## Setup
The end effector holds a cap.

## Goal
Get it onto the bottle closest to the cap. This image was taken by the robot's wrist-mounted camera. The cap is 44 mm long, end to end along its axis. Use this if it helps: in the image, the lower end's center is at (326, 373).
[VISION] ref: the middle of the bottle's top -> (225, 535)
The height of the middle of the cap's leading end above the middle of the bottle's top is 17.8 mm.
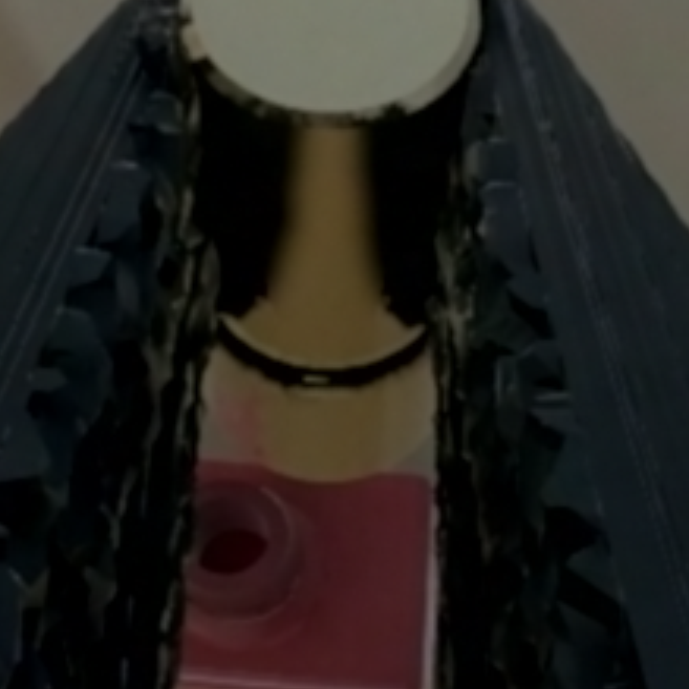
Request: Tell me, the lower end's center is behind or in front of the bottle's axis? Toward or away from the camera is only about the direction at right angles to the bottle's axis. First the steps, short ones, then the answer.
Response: Lower end at (326, 373), bottle at (225, 535)
Gap along the axis ≈ 17.8 mm
Pushed straight on, it lands at (339, 453)
Its miss has a component of 55.1 px away from the viewer
Scale that way ≈ 11.45 px/mm
Offset = 55.1 / 11.45 = 4.8 mm
Final answer: behind
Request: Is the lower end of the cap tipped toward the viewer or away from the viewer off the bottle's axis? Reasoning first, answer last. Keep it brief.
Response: Lower end at (326, 373)
30 mm back along its center line: (327, 148)
If it were straight, that would be at (295, 175)
The difference has a component of 20.8 px away from the viewer
At about 15.24 px/mm, that's 20.8 / 15.24 = 1.4 mm
Its top leans asin(1.4 / 30) = 3° that way, so its lower end points toward the viewer
Final answer: toward
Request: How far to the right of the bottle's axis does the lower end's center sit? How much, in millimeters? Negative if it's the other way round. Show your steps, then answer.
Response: Lower end at (326, 373), bottle at (225, 535)
Gap along the axis ≈ 17.8 mm
Pushed straight on, it lands at (339, 453)
Its miss has a component of 131.9 px to the right
Scale that way ≈ 12.57 px/mm
Offset = 131.9 / 12.57 = 10.5 mm
Final answer: +10.5
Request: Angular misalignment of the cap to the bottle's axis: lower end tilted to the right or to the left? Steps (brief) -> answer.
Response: Lower end at (326, 373)
30 mm back along its center line: (327, 148)
If it were straight, that would be at (295, 175)
The difference has a component of 38.9 px to the right
At about 17.75 px/mm, that's 38.9 / 17.75 = 2.2 mm
Its top leans asin(2.2 / 30) = 4° that way, so its lower end points to the left
Final answer: left
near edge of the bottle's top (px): (241, 594)
